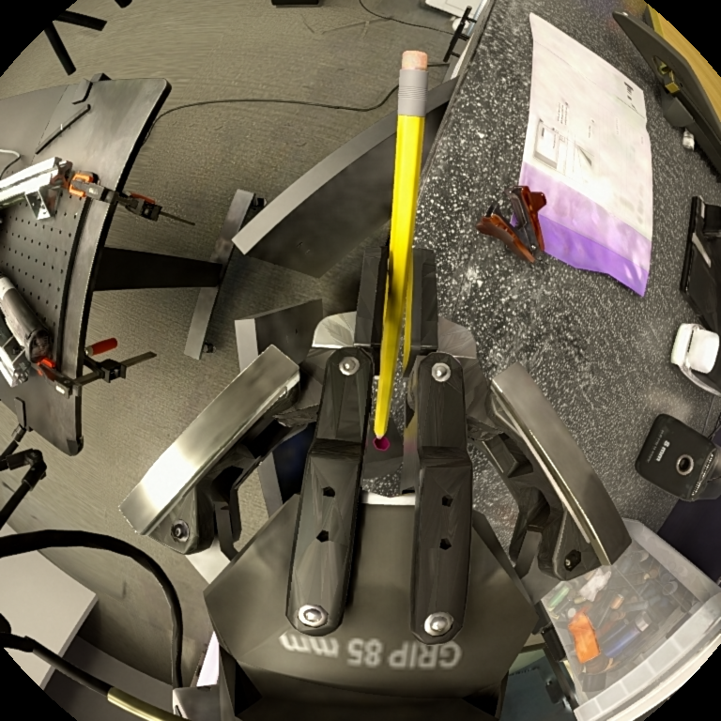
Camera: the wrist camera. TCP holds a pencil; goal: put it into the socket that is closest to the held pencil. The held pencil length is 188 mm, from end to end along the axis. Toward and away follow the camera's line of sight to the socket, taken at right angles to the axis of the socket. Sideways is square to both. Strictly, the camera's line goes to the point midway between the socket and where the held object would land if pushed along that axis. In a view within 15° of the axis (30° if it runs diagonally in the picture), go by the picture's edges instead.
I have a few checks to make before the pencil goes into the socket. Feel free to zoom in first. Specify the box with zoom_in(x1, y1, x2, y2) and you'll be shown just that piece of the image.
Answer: zoom_in(330, 390, 430, 490)
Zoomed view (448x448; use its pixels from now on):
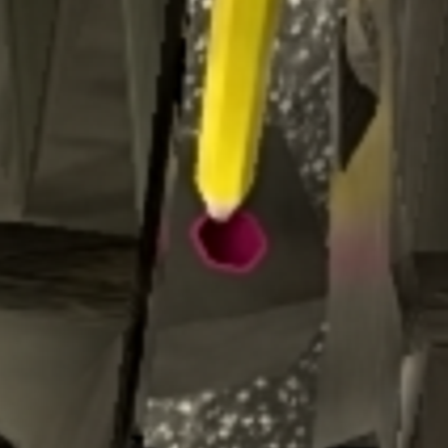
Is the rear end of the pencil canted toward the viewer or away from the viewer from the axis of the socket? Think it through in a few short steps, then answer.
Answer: Leading end at (218, 225)
30 mm back along its center line: (234, 106)
If it were straight, that would be at (289, 105)
The difference has a component of 24.6 px toward the viewer
At about 6.36 px/mm, that's 24.6 / 6.36 = 3.9 mm
Its rear end leans asin(3.9 / 30) = 7° that way, so its leading end points away from the viewer
Final answer: toward
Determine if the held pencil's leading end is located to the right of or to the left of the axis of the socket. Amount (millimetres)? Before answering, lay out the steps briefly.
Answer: Leading end at (218, 225), socket at (229, 238)
Gap along the axis ≈ 2.7 mm
Pushed straight in, it lands at (212, 235)
Its miss has a component of 16.1 px to the left
Scale that way ≈ 7.16 px/mm
Offset = 16.1 / 7.16 = 2.2 mm
Final answer: 2.2 mm left
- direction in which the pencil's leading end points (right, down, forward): [-0.02, 0.68, 0.73]
